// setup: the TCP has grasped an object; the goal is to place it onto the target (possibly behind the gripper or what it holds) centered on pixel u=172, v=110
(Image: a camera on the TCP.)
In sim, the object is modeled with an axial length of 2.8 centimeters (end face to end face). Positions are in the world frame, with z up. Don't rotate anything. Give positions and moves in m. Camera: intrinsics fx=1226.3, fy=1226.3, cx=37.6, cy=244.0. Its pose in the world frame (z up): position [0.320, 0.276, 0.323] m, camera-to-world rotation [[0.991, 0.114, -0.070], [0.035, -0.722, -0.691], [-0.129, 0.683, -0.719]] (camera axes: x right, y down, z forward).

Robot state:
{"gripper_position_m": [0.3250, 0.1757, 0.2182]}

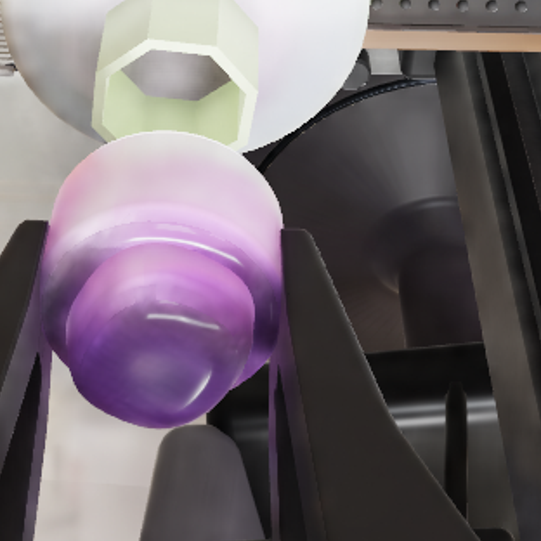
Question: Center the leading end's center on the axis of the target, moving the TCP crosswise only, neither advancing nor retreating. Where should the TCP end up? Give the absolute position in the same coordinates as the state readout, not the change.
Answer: [0.3245, 0.1783, 0.2182]
